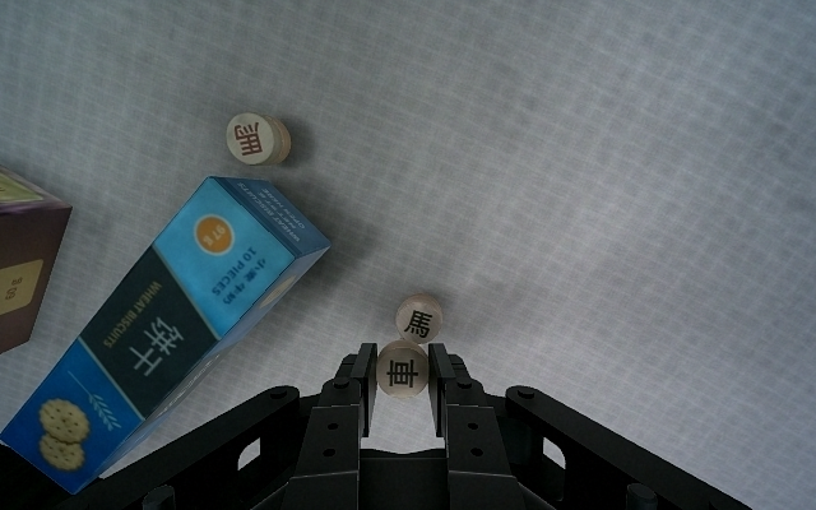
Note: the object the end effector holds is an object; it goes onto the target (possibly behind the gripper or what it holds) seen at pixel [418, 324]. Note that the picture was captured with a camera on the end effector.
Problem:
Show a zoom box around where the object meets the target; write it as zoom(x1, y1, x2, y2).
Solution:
zoom(340, 270, 470, 400)
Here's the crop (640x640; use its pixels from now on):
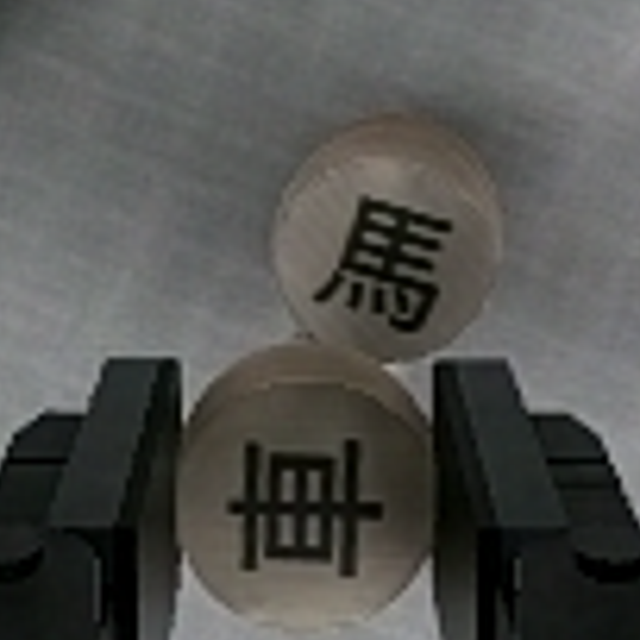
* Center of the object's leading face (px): (306, 460)
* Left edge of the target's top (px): (272, 253)
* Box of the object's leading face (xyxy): [180, 337, 432, 581]
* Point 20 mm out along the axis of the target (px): (378, 355)
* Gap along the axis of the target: 23.3 mm
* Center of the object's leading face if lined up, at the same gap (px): (377, 372)
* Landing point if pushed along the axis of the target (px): (322, 343)

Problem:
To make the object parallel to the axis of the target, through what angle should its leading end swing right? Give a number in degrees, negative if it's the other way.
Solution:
3

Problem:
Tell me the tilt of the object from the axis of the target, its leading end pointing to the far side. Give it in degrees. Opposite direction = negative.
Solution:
9

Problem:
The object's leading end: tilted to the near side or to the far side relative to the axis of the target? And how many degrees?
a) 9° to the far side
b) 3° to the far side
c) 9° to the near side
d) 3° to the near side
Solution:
a

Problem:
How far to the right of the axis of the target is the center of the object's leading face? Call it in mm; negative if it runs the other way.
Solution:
-5.9

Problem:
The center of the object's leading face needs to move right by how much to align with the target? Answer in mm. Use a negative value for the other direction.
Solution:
5.9

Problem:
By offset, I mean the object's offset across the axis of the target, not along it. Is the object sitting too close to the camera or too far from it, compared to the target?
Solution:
Too far
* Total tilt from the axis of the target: 9°
